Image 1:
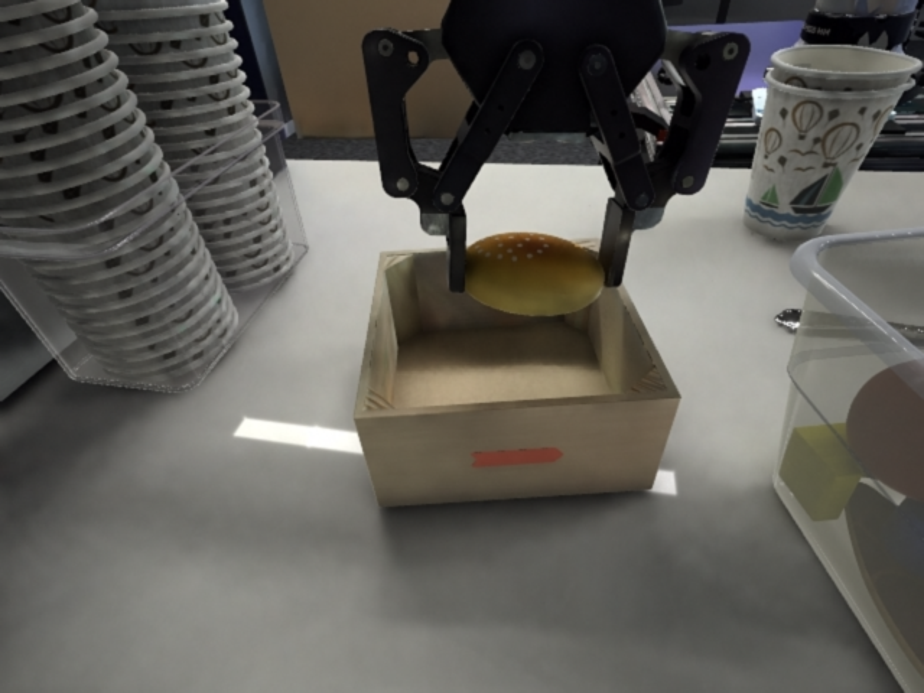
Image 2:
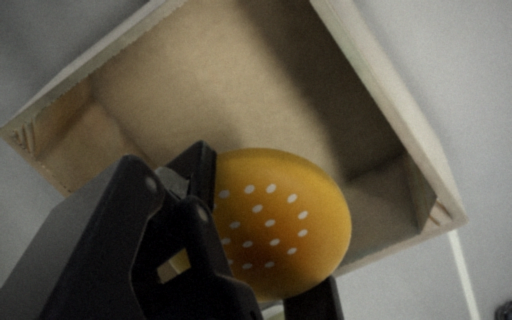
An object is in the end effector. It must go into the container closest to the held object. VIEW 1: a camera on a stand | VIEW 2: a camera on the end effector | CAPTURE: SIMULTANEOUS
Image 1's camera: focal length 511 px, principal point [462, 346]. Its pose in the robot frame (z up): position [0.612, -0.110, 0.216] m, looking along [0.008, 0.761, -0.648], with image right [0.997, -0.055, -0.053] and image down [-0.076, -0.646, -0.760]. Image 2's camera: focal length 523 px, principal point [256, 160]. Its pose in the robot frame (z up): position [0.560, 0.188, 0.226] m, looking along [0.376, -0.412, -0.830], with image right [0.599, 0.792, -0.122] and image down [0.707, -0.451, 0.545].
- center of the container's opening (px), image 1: [500, 310]
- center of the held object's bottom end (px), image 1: [529, 280]
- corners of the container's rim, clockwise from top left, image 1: [385, 255], [594, 241], [667, 391], [363, 411]
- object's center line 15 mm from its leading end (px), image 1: [532, 252]
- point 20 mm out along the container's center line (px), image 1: [499, 276]
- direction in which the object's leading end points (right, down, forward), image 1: [-0.03, 0.82, 0.58]
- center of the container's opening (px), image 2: [230, 177]
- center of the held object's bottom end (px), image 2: [255, 222]
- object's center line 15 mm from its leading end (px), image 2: [255, 250]
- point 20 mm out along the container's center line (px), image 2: [221, 209]
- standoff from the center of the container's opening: 14.0 mm
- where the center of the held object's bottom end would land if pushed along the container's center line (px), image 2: [259, 199]
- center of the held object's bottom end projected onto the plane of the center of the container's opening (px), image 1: [528, 304]

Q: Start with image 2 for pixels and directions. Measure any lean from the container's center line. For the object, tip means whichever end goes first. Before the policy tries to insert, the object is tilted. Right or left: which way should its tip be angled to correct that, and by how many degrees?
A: Right, 7 degrees

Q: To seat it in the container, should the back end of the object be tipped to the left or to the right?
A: left

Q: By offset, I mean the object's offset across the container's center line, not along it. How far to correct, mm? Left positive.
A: 13.2 mm

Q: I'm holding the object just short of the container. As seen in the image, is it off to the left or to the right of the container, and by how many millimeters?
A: To the right, 13.2 mm

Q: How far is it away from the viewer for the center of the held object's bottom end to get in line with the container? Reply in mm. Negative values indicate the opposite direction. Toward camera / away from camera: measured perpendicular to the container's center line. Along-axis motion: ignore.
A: -7.3
